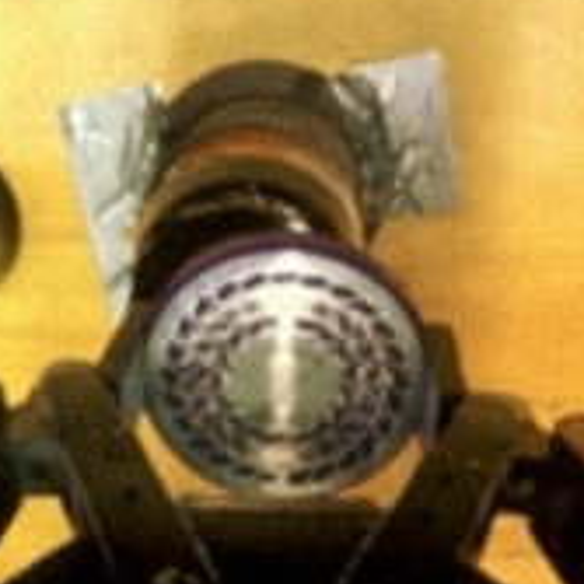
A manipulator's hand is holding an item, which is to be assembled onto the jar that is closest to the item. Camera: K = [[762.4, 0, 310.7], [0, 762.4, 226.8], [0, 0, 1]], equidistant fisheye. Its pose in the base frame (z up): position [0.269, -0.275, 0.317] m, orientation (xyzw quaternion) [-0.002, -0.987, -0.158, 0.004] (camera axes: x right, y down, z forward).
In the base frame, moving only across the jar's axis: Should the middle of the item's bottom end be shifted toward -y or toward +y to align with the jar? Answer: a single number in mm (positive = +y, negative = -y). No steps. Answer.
-0.5

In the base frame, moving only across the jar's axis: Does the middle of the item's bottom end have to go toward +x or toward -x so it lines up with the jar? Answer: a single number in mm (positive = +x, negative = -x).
+13.0

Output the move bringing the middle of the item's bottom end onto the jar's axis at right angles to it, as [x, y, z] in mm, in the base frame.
[13.0, -0.5, 0.0]

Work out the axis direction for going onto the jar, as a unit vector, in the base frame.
[0.00, 0.00, -1.00]

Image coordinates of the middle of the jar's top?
[238, 313]

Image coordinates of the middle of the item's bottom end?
[284, 367]

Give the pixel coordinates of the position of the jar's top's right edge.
[349, 326]

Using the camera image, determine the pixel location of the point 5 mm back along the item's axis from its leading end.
[284, 377]

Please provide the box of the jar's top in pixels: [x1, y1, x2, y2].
[128, 204, 351, 409]

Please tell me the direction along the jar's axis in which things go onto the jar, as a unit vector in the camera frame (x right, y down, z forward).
[-0.01, -0.31, 0.95]

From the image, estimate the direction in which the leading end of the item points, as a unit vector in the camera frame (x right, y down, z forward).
[-0.01, -0.28, 0.96]

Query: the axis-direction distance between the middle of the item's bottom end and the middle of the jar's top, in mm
28.8

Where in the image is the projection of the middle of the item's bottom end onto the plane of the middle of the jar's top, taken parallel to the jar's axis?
[287, 314]

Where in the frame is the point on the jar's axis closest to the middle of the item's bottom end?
[228, 364]
